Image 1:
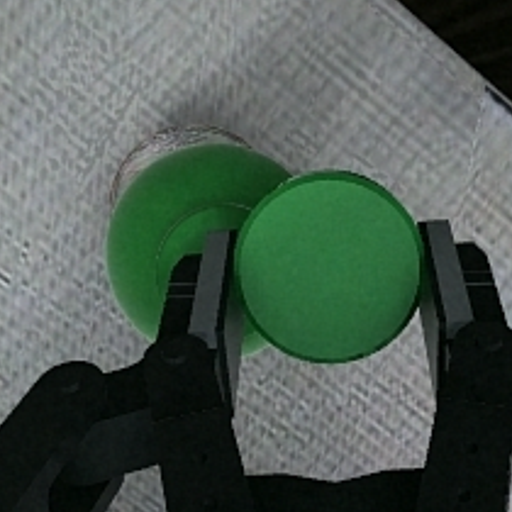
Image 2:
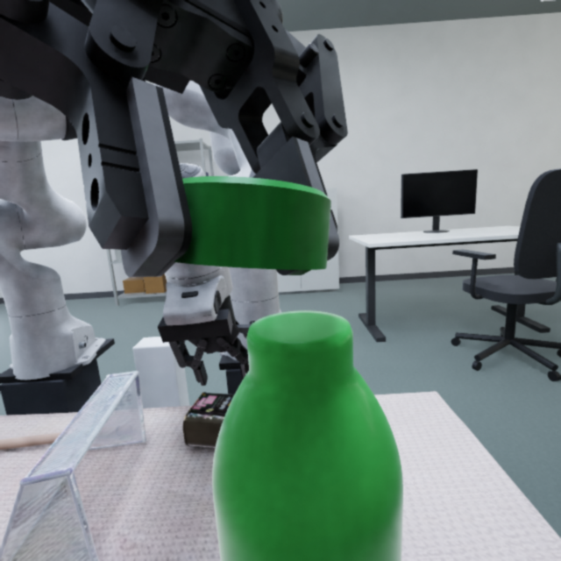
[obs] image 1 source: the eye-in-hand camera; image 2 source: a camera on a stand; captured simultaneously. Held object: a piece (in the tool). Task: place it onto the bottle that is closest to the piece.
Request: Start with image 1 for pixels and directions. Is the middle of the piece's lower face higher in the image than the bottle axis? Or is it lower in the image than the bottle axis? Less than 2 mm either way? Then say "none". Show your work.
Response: Leading end at (329, 258), bottle at (225, 274)
Gap along the axis ≈ 24.3 mm
Pushed straight on, it lands at (313, 246)
Its miss has a component of 26.6 px toward the top of the picture
Scale that way ≈ 4.02 px/mm
Offset = 26.6 / 4.02 = 6.6 mm
=> higher

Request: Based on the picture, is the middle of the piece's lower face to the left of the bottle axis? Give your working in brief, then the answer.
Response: Leading end at (329, 258), bottle at (225, 274)
Gap along the axis ≈ 24.3 mm
Pushed straight on, it lands at (313, 246)
Its miss has a component of 88.4 px right
Scale that way ≈ 4.02 px/mm
Offset = 88.4 / 4.02 = 22.0 mm
=> no

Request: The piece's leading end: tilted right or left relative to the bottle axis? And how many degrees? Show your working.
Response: Leading end at (329, 258)
10 mm back along its center line: (329, 264)
If it were straight, that would be at (337, 264)
The difference has a component of 7.6 px left
At about 4.62 px/mm, that's 7.6 / 4.62 = 1.6 mm
Its rear end leans asin(1.6 / 10) = 9° that way, so its leading end points right
=> 9 deg right

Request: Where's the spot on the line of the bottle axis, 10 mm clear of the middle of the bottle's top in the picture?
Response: (227, 280)

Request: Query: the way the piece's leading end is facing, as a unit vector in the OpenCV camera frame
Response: [0.02, -0.05, 1.00]

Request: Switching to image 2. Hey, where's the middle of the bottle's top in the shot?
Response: (298, 325)

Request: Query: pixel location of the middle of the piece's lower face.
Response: (246, 263)

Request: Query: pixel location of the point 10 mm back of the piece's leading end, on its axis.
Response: (248, 223)

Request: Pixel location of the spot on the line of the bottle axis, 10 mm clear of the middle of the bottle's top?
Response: (297, 295)

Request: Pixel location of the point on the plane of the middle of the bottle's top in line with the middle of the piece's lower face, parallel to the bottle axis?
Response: (254, 352)

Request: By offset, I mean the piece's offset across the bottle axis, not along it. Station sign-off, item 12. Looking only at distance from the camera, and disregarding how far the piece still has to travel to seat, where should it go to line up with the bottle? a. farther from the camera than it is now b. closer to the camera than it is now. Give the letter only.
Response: a

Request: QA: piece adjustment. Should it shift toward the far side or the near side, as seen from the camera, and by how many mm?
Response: Far side, 18.6 mm
